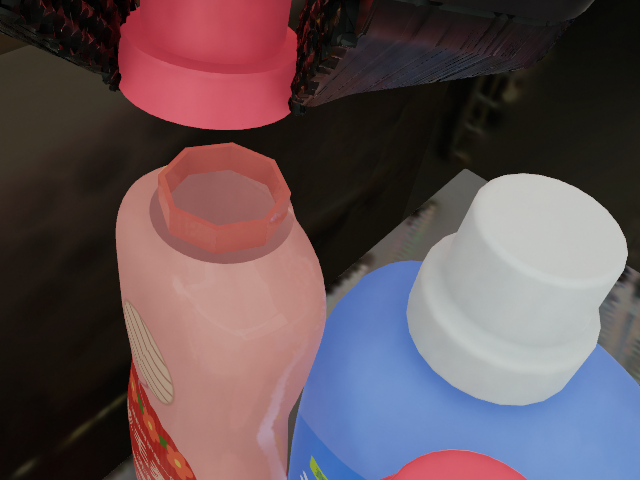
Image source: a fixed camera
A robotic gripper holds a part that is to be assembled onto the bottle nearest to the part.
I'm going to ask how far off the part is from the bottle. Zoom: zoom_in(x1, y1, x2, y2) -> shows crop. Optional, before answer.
zoom_in(10, 0, 330, 320)
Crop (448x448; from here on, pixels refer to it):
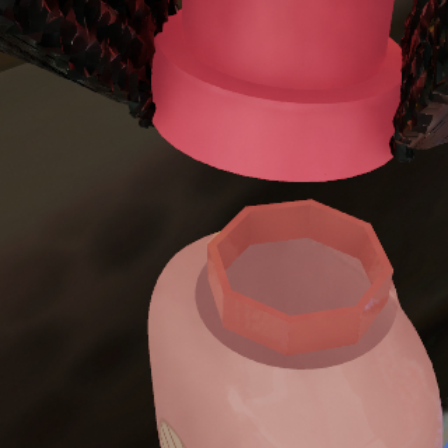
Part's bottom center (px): (280, 116)
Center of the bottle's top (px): (300, 256)
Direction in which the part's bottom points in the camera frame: [-0.17, 0.77, 0.62]
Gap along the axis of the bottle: 26.5 mm
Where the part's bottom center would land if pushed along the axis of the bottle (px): (273, 252)

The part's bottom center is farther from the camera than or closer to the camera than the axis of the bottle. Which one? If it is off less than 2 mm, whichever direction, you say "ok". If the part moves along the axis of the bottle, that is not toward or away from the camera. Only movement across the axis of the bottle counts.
ok

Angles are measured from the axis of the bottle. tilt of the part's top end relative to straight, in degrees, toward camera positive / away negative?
-7°

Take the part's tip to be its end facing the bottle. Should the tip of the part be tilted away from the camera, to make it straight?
Yes

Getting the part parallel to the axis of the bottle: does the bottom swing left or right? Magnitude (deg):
Right, 1°
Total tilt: 7°
